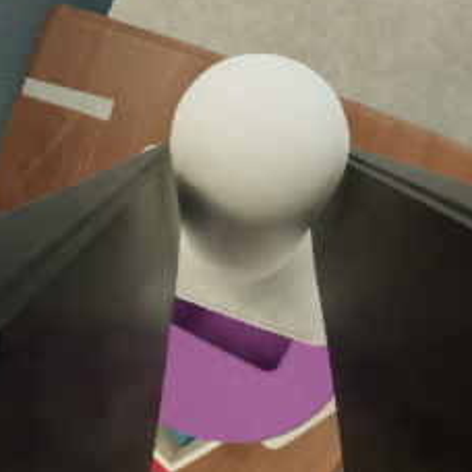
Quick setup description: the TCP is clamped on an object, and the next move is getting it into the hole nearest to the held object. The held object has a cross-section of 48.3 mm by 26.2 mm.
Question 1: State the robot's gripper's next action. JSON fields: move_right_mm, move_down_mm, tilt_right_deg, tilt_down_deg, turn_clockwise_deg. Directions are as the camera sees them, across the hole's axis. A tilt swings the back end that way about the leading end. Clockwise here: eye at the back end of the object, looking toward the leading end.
{"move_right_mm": -13.2, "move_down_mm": -13.6, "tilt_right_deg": -11, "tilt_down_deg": -8, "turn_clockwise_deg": 8}
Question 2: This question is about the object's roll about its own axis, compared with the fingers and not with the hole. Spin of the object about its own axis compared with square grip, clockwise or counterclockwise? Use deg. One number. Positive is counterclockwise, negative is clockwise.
-20.7
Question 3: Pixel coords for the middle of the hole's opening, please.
x=232, y=315
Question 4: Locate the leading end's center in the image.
x=235, y=248
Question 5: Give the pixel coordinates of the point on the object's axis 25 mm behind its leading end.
x=245, y=204
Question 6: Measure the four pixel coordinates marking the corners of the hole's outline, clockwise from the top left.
x=195, y=259, x=307, y=310, x=273, y=375, x=159, y=316
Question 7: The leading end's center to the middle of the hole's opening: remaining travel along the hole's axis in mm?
Unclear from this far: roughly 84 to 104 mm. A closer look would settle it.
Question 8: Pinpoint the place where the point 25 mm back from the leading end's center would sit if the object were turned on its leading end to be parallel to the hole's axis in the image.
x=212, y=184
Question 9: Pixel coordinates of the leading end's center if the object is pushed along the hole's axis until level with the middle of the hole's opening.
x=269, y=346
